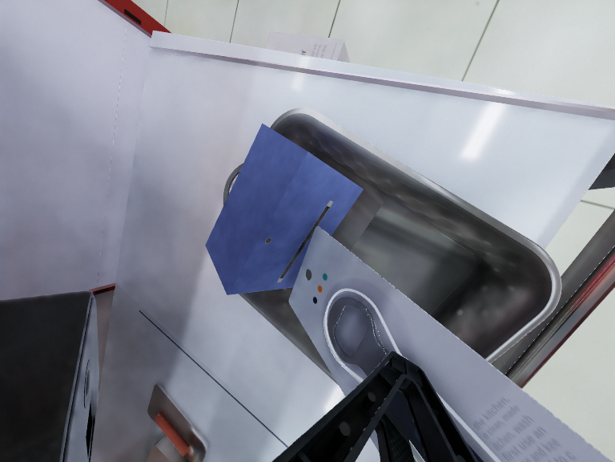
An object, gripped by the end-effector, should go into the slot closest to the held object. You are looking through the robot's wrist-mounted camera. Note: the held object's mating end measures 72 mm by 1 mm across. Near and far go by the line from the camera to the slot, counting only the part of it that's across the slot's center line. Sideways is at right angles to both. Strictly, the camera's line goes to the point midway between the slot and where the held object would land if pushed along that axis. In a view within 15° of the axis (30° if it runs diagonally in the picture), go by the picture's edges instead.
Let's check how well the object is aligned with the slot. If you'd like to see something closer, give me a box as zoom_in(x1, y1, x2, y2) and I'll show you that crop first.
zoom_in(210, 170, 440, 400)
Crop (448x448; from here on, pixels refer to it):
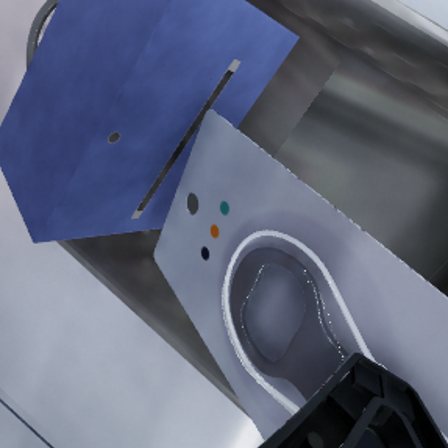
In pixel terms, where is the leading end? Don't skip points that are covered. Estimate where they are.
(178,186)
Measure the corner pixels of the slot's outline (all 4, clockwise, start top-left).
(227,69), (234,72), (142,210), (135,211)
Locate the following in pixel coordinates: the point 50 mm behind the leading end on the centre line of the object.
(255,281)
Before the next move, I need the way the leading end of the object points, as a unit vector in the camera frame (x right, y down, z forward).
[-0.50, -0.45, 0.74]
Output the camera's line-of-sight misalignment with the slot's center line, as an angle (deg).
57 deg
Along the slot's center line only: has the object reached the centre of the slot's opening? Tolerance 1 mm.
no
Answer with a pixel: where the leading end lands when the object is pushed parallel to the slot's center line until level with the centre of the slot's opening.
(161,165)
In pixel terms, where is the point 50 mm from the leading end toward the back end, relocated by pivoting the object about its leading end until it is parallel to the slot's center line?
(262,291)
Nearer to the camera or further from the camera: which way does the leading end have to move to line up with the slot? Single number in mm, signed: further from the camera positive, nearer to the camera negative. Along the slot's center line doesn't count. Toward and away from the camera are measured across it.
-1
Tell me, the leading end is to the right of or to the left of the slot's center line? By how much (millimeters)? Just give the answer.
left, 12 mm
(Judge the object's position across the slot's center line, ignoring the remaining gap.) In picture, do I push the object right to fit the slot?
Yes
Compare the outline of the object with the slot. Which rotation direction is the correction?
Clockwise
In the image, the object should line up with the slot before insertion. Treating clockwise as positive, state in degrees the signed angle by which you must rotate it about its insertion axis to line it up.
+10°
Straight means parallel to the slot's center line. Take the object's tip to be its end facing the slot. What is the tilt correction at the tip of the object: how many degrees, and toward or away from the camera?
13° toward the camera
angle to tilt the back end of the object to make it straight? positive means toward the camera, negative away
-13°
